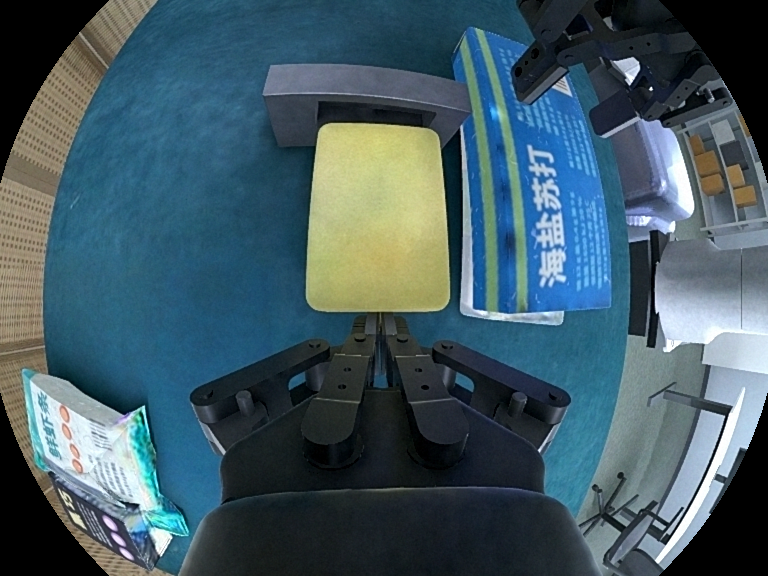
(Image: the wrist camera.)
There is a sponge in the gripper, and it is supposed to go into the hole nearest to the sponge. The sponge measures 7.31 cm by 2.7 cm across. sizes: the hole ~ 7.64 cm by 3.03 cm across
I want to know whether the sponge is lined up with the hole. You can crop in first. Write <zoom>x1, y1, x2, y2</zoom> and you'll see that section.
<zoom>150, 50, 510, 410</zoom>
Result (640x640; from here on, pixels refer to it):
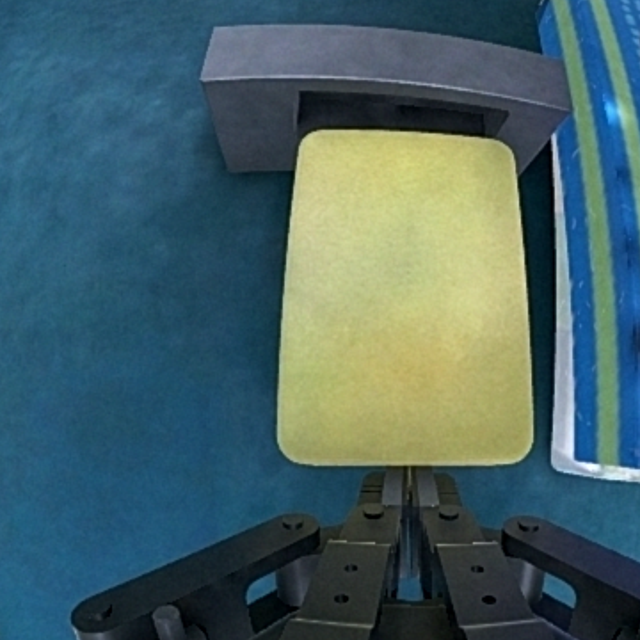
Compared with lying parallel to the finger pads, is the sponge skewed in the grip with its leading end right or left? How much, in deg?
1 degree left
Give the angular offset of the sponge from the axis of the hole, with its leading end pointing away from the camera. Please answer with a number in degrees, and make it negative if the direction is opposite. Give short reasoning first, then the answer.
If it were straight, the sponge would be seen about 57° from end-on
It's seen about 52° from end-on
Its back end leans 57 - 52 = 5° towards the camera, so its leading end points away from the camera
Answer: 5
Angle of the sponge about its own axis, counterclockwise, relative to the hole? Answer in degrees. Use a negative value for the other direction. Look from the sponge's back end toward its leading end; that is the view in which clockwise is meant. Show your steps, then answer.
Across its leading end, its midline runs from [313, 150] to [495, 159]
Matched to the hole, that would run from [313, 145] to [492, 163]
So it's rolled about 5° counterclockwise
Answer: 5
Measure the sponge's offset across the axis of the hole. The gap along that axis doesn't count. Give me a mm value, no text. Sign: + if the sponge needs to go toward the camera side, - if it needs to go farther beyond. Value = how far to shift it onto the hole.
2.9
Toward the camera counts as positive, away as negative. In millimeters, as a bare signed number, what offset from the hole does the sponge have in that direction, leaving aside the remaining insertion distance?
-2.9
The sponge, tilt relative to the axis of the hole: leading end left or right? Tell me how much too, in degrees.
0 degrees
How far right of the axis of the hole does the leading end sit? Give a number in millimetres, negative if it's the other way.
2.5
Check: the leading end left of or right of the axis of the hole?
right
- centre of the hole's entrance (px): [398, 120]
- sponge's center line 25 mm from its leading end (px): [405, 208]
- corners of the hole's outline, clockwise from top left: [292, 90], [511, 111], [485, 152], [294, 138]
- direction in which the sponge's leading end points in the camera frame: [0.00, -0.99, 0.10]
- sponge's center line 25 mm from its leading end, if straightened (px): [405, 211]
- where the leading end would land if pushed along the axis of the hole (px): [405, 124]
